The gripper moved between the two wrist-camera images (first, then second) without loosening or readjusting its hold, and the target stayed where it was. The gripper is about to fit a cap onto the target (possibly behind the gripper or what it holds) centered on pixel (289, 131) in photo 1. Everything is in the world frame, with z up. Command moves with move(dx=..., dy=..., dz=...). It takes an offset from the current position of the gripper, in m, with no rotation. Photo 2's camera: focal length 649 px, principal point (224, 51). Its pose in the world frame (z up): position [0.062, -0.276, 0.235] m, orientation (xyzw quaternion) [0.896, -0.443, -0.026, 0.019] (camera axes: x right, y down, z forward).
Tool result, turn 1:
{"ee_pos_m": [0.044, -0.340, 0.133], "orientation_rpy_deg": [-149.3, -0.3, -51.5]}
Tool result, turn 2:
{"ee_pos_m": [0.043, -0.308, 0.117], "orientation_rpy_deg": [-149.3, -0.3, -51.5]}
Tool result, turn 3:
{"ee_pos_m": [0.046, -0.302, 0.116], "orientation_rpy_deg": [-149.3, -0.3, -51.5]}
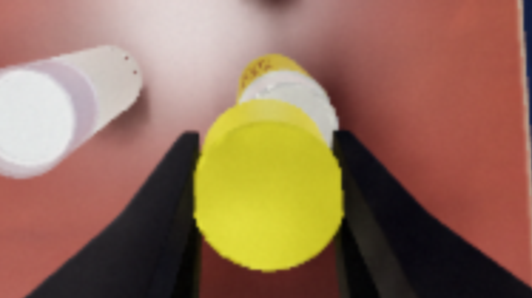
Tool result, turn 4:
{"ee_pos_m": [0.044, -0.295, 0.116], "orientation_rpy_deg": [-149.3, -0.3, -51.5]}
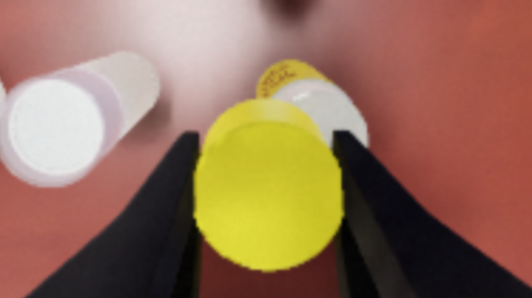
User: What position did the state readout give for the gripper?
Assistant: [0.044, -0.295, 0.116]
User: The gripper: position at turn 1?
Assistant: [0.044, -0.340, 0.133]
